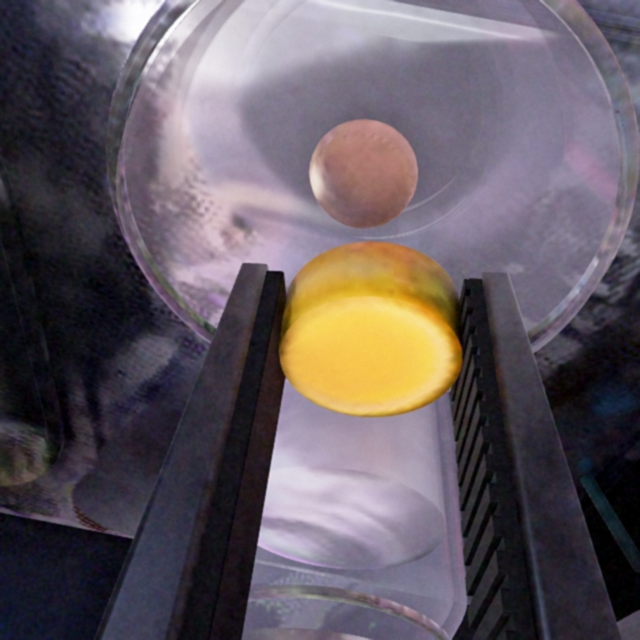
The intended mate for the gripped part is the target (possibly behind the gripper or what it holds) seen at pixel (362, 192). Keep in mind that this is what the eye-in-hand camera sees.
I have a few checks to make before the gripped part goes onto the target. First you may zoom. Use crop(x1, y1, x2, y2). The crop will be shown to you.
crop(190, 110, 500, 420)
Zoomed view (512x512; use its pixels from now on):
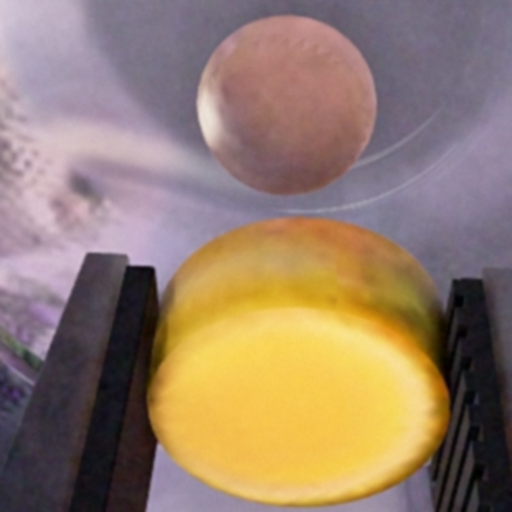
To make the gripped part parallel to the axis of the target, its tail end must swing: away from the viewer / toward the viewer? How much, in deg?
Toward, 2°
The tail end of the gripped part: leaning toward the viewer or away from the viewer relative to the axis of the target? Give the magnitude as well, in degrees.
Away, 2°
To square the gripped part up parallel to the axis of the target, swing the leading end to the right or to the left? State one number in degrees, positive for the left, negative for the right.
0
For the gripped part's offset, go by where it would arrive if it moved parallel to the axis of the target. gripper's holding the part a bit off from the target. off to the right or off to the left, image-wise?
to the right
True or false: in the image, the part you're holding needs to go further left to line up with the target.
True
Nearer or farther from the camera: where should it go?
nearer
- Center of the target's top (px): (284,135)
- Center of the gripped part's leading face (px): (299,325)
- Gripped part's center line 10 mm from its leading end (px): (295,388)
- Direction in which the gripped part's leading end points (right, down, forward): [0.11, -0.69, 0.72]
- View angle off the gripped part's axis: 42°
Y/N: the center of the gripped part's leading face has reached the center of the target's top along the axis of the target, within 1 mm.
No
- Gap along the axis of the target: 29 mm
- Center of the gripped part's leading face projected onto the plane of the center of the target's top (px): (310,185)
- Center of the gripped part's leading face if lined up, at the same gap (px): (268,270)
